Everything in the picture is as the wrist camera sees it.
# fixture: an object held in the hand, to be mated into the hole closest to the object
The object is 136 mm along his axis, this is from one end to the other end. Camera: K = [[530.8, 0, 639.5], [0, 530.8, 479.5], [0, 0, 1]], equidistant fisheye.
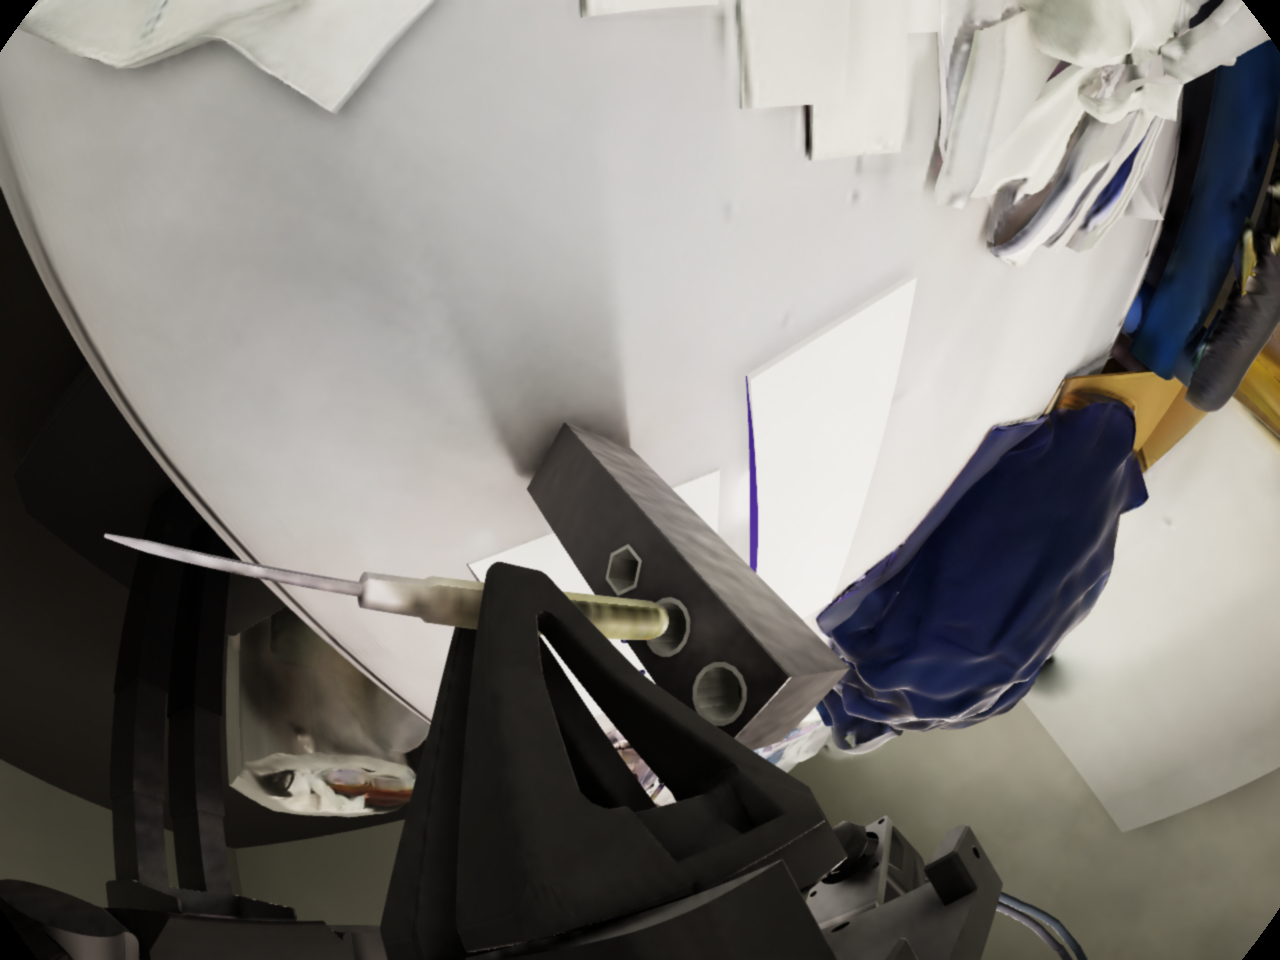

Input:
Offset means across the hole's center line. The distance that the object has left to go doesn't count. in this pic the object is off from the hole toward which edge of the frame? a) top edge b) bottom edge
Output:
a
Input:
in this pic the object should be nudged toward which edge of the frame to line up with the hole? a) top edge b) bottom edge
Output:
b
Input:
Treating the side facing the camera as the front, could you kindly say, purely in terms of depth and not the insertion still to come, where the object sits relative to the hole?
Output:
In front of it
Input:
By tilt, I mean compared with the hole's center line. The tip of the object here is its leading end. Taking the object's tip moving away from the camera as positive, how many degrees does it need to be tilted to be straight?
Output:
-3°
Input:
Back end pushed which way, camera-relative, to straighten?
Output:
Away from the camera.
